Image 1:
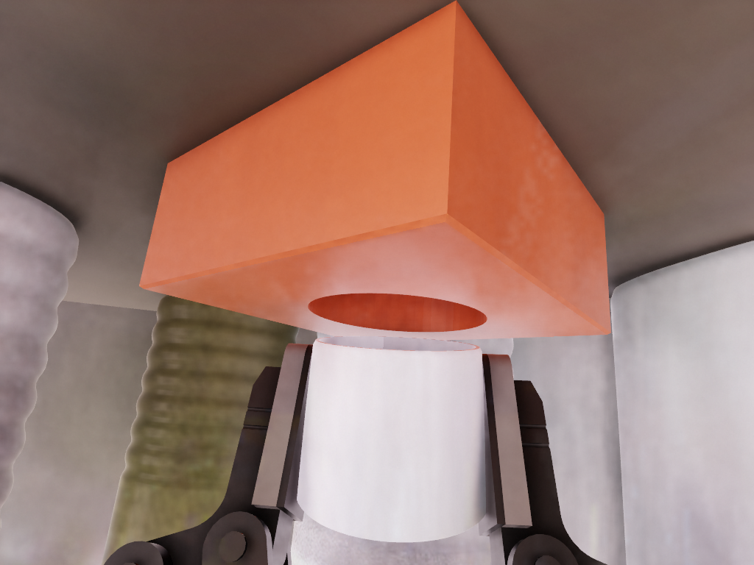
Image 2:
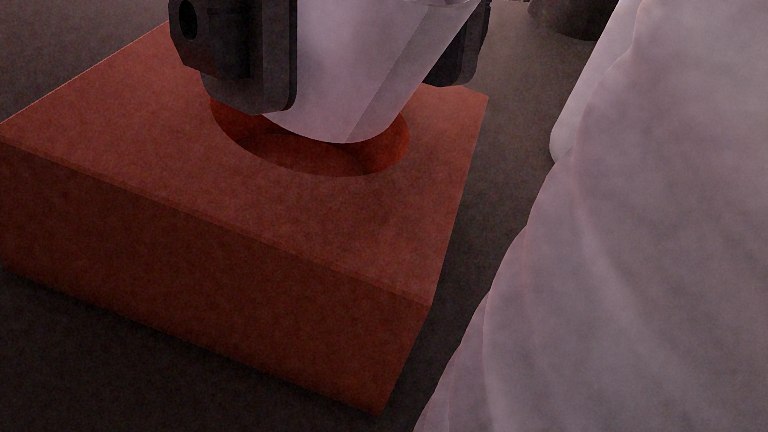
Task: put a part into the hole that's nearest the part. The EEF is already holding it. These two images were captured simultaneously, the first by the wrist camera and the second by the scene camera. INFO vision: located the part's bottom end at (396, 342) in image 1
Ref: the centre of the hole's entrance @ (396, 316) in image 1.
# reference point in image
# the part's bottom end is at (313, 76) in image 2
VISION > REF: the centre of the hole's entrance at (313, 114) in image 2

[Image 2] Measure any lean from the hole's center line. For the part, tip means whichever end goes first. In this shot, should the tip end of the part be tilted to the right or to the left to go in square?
It should be tilted to the right.
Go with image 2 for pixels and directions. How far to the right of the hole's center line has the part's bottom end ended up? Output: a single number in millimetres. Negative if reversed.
-2
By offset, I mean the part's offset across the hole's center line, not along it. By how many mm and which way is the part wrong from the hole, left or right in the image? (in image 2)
2 mm left
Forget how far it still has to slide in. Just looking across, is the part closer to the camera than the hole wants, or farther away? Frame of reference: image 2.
farther away
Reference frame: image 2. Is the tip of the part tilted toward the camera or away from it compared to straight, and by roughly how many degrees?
Away from the camera, 9°
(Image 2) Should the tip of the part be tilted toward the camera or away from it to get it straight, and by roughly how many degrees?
Toward the camera, 9°
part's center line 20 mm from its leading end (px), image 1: (393, 427)
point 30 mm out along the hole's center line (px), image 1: (387, 441)
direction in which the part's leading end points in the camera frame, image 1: [0.04, -1.00, 0.05]
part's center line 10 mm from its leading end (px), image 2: (329, 40)
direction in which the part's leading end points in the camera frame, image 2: [-0.41, 0.60, 0.69]
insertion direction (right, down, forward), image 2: [-0.26, 0.75, 0.61]
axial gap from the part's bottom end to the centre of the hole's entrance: 7 mm
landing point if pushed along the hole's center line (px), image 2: (307, 105)
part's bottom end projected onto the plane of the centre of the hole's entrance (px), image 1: (398, 313)
